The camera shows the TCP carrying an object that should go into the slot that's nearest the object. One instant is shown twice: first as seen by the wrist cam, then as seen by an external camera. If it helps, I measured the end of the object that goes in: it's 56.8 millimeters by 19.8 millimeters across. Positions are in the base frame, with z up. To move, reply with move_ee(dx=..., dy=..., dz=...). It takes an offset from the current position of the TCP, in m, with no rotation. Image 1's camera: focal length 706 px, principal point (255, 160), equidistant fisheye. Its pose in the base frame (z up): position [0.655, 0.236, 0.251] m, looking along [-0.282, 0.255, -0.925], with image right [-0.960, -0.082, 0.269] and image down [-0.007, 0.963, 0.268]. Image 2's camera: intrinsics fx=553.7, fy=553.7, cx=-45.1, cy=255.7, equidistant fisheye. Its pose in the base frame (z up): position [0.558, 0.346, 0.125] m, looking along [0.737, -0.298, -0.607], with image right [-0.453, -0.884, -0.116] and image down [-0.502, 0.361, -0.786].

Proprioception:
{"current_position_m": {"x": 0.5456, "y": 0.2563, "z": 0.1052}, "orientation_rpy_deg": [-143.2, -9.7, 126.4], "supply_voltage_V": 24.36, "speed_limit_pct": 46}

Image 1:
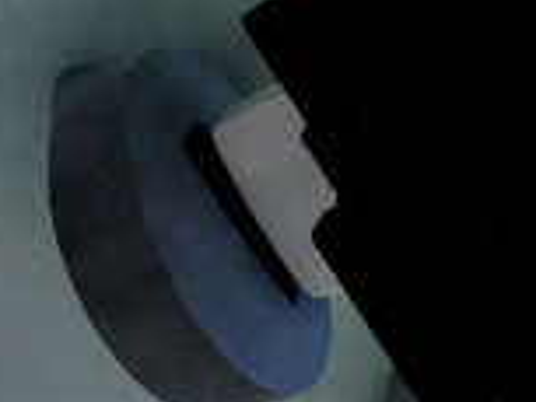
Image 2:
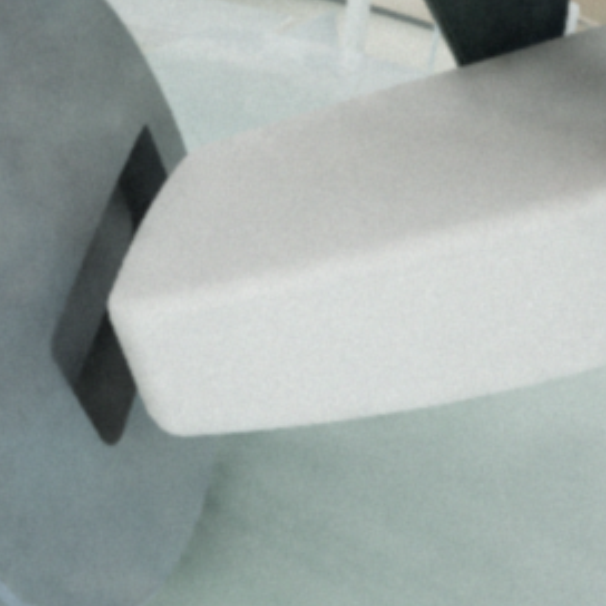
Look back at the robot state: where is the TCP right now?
{"x": 0.5456, "y": 0.2563, "z": 0.1052}
